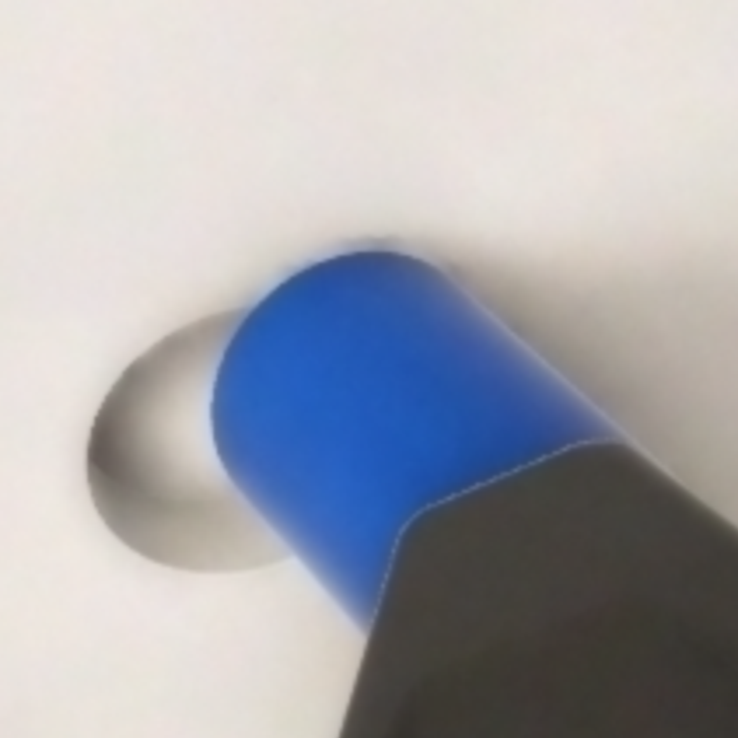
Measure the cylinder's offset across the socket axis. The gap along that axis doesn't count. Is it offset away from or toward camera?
Toward

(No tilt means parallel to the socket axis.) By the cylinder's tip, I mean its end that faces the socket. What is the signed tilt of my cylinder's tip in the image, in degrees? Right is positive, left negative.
-10°

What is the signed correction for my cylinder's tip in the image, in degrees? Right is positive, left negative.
10°

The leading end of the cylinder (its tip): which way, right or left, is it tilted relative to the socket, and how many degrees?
Left, 10°

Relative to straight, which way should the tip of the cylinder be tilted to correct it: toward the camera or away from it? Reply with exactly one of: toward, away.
toward

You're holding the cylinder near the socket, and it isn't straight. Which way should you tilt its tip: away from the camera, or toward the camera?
toward

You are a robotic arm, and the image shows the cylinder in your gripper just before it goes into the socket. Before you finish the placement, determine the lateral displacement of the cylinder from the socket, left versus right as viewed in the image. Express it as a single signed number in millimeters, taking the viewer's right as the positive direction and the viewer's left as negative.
+6.2 mm
